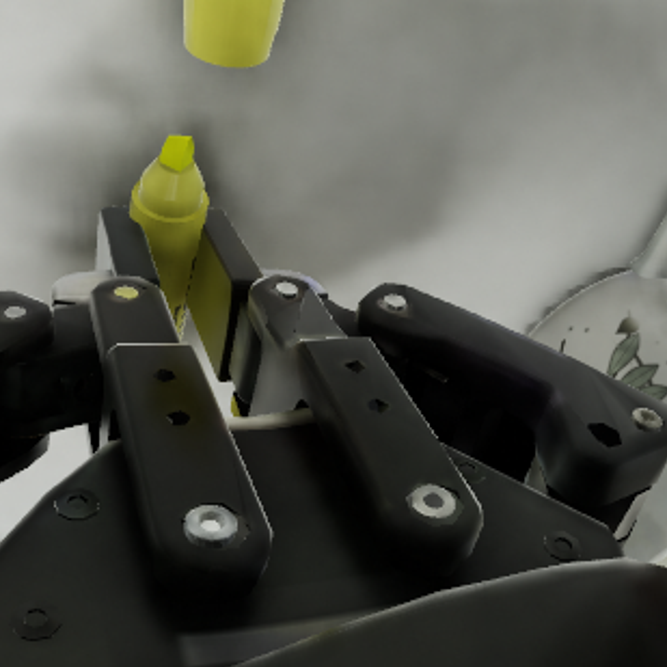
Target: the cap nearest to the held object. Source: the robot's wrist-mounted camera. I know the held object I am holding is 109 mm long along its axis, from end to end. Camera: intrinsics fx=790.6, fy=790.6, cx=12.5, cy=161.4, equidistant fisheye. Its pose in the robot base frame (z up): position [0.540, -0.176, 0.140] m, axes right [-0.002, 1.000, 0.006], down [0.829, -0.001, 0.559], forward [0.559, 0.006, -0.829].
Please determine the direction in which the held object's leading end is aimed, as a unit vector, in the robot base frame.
[-1.00, 0.00, 0.05]
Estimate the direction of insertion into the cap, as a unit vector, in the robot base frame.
[-1.00, 0.00, 0.00]
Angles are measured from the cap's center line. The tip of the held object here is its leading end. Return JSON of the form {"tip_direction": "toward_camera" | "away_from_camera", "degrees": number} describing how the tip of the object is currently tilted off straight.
{"tip_direction": "toward_camera", "degrees": 3.0}
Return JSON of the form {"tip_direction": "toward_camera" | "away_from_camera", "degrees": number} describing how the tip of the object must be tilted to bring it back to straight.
{"tip_direction": "away_from_camera", "degrees": 3.0}
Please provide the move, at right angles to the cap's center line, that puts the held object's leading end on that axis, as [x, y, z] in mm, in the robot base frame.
[0.0, 7.5, -4.1]
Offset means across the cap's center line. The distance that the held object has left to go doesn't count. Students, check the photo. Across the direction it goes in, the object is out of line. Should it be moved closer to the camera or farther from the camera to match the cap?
Farther
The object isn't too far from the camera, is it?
No, it isn't.
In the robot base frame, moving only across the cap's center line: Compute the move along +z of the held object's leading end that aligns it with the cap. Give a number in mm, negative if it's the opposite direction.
-4
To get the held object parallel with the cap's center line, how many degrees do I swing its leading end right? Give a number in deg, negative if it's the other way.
-0.7
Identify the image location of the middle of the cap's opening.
(226, 48)
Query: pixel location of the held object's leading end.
(182, 133)
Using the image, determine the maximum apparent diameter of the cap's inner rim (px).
78
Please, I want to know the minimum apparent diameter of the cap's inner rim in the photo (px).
32
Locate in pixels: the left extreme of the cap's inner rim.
(188, 43)
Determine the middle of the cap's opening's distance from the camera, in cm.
15.1 cm
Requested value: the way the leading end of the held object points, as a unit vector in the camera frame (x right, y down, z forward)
[0.00, -0.80, -0.60]
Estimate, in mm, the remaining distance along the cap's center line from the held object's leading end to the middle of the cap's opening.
16 mm
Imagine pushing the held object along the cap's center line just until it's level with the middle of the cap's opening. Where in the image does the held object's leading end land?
(192, 57)
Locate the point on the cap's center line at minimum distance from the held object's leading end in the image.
(215, 123)
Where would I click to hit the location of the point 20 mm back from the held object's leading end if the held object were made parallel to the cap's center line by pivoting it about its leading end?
(170, 216)
